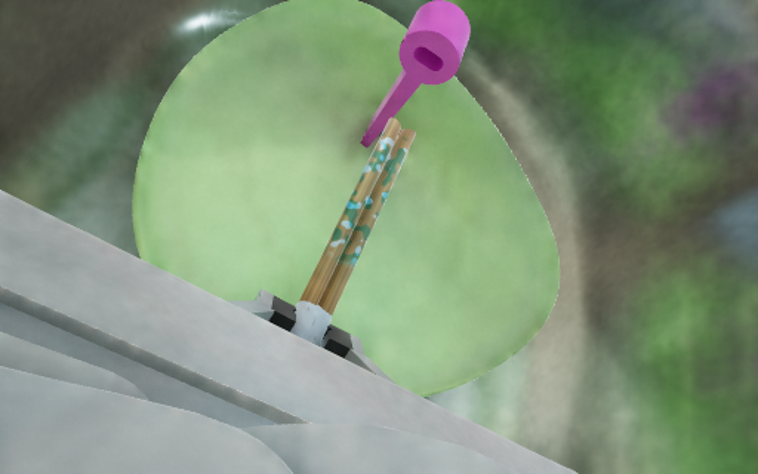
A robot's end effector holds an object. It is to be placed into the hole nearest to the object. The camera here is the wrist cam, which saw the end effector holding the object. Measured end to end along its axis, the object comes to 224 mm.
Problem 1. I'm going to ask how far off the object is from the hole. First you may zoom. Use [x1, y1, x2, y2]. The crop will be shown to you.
[260, 0, 510, 250]
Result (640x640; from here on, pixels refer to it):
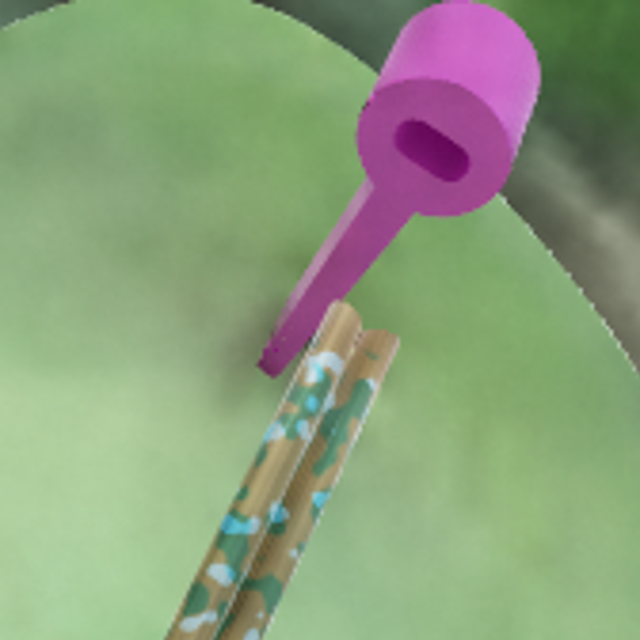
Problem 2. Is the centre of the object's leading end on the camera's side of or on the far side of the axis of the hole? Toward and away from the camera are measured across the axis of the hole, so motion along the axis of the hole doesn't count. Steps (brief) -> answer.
Leading end at x=366, y=322, hole at x=431, y=151
Gap along the axis ≈ 31.5 mm
Pushed straight in, it lands at x=413, y=209
Its miss has a component of 61.2 px away from the camera
Scale that way ≈ 4.62 px/mm
Offset = 61.2 / 4.62 = 13.2 mm
Final answer: Far side
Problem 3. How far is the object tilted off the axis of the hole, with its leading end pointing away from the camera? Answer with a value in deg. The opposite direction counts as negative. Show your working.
If it were straight, the object would be seen about 45° from end-on
It's seen about 54° from end-on
Its back end leans 54 - 45 = 9° away from the camera, so its leading end points towards the camera
Final answer: -9
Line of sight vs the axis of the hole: 37°
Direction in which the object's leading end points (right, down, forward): [0.38, -0.84, 0.38]
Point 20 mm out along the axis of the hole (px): x=402, y=221
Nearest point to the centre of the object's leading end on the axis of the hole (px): x=383, y=265
